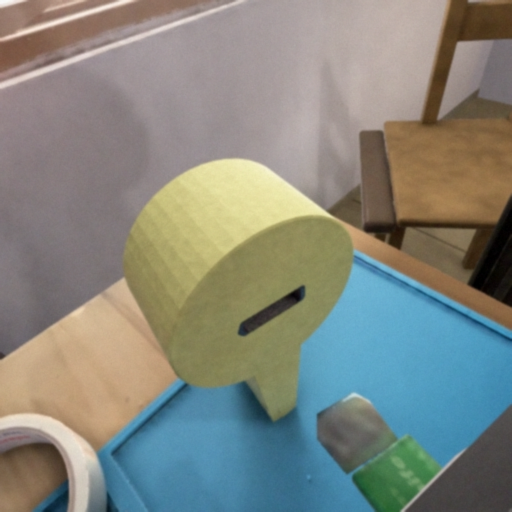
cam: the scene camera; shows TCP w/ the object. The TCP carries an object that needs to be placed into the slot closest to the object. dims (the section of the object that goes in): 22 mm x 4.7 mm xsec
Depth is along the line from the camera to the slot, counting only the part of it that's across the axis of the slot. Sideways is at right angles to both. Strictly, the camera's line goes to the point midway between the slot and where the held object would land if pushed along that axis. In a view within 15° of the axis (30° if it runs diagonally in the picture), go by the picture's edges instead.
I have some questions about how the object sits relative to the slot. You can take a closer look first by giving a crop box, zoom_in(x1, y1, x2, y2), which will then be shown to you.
zoom_in(210, 212, 510, 512)
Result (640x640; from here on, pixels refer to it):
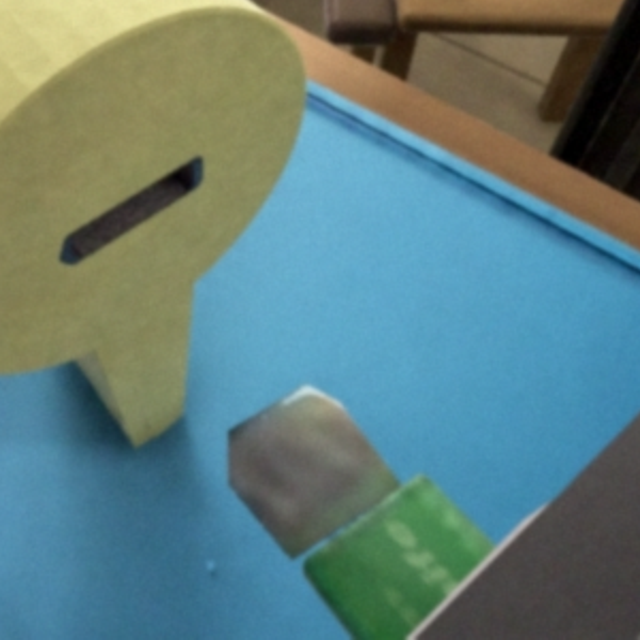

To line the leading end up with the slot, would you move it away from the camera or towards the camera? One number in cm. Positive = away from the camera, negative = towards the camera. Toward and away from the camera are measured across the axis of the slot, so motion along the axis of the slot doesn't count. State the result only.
-0.96

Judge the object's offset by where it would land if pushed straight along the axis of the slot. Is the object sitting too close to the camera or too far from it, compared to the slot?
Too far

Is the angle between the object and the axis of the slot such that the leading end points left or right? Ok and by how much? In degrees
left, 0.6°

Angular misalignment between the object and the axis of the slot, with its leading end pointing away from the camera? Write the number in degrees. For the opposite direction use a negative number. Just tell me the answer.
1.3

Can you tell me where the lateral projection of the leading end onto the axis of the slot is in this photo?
x=271, y=370

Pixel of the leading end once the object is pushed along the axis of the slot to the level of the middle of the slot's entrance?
x=131, y=250

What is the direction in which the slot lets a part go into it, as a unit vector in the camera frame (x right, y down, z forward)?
[-0.55, -0.57, 0.61]

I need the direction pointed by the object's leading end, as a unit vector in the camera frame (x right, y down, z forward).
[-0.55, -0.55, 0.63]

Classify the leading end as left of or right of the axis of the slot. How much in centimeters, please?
left, 0.45 cm

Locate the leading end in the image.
x=260, y=406

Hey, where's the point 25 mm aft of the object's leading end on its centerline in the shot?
x=393, y=563
